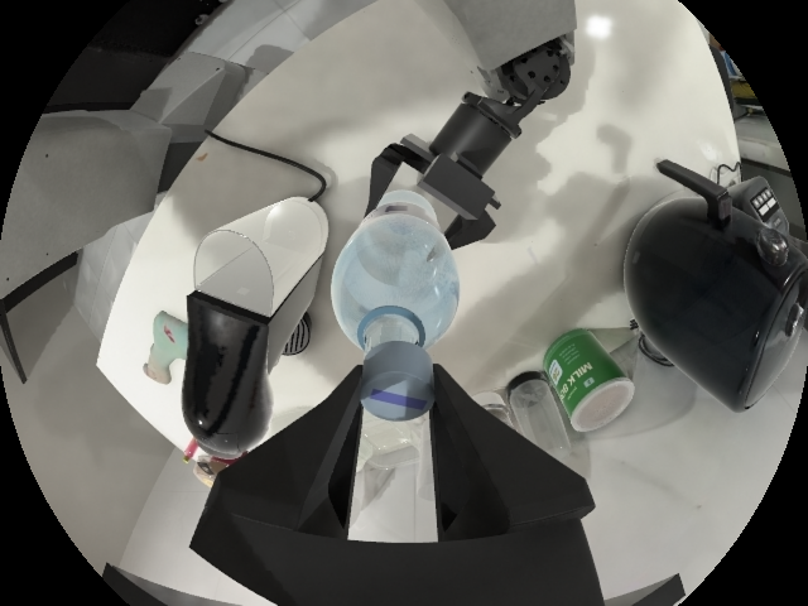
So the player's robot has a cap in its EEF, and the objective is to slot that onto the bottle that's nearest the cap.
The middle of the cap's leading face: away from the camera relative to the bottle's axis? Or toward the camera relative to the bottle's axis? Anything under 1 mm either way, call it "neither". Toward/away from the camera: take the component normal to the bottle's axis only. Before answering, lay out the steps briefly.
Leading end at (398, 368), bottle at (388, 362)
Gap along the axis ≈ 5.4 mm
Pushed straight on, it lands at (398, 359)
Its miss has a component of 3.2 px toward the camera
Scale that way ≈ 1.79 px/mm
Offset = 3.2 / 1.79 = 1.8 mm
=> Toward
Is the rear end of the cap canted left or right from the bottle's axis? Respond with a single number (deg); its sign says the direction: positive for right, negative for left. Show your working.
Leading end at (398, 368)
10 mm back along its center line: (397, 386)
If it were straight, that would be at (397, 385)
The difference has a component of 0.4 px right
At about 2.64 px/mm, that's 0.4 / 2.64 = 0.2 mm
Its rear end leans asin(0.2 / 10) = 1° that way, so its leading end points left
=> 1
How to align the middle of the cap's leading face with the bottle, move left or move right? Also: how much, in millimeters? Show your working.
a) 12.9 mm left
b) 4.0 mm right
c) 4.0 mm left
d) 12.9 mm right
Leading end at (398, 368), bottle at (388, 362)
Gap along the axis ≈ 5.4 mm
Pushed straight on, it lands at (398, 359)
Its miss has a component of 9.4 px right
Scale that way ≈ 2.36 px/mm
Offset = 9.4 / 2.36 = 4.0 mm
=> c
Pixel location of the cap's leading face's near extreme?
(400, 340)
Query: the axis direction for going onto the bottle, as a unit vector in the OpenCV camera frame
[0.02, -0.48, 0.88]
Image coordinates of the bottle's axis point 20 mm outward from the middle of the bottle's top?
(385, 397)
